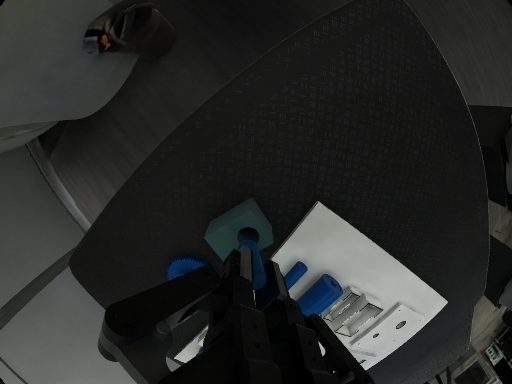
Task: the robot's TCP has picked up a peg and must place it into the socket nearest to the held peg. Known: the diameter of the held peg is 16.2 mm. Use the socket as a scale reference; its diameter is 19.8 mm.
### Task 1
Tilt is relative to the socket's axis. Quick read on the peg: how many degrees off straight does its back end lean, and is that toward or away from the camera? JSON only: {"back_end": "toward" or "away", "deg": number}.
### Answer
{"back_end": "toward", "deg": 7}
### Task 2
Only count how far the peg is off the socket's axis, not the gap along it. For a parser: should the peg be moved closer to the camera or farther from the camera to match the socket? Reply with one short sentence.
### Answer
It should be moved closer to the camera.
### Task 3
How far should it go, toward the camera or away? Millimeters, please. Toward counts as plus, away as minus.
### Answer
+4 mm
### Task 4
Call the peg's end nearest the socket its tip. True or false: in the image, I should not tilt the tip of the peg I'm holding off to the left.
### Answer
True
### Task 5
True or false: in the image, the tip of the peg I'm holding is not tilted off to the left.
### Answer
False
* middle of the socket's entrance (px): x=248, y=237
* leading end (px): x=247, y=248
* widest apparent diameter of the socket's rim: 22 px
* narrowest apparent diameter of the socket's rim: 19 px
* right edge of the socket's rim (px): x=259, y=238
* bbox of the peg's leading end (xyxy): [238, 239, 257, 256]
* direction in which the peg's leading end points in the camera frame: [-0.12, -0.19, 0.97]
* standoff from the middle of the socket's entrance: 12 mm
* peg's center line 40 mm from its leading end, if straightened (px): x=245, y=278
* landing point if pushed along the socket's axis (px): x=248, y=241
